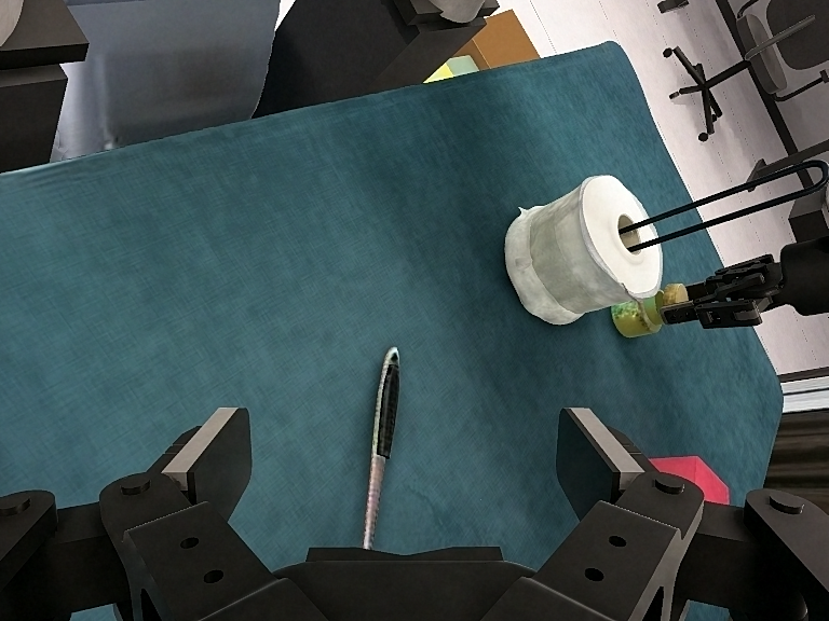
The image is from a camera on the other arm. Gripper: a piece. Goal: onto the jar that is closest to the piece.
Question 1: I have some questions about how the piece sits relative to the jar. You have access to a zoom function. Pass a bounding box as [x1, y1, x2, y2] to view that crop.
[620, 260, 730, 370]
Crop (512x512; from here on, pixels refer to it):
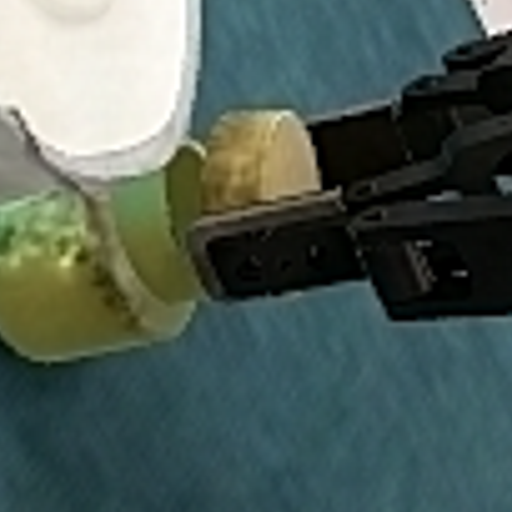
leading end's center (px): (231, 206)
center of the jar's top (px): (202, 213)
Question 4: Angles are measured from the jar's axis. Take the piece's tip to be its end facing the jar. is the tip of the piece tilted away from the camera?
no
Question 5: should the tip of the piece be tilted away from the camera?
yes
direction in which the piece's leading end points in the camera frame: [-0.73, 0.03, 0.68]
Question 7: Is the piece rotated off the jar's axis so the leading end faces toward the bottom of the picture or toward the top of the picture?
up
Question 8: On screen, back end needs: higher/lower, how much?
Higher, 14°
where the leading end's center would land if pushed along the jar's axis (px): (201, 214)
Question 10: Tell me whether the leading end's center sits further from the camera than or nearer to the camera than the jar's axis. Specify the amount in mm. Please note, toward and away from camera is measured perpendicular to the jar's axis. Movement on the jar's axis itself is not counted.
Unclear from this view: probably between 3.0 mm nearer and 10.0 mm further. I'd look again from closer, or from another side.
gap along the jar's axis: 7.7 mm
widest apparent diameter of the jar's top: 163 px
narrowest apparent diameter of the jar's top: 70 px
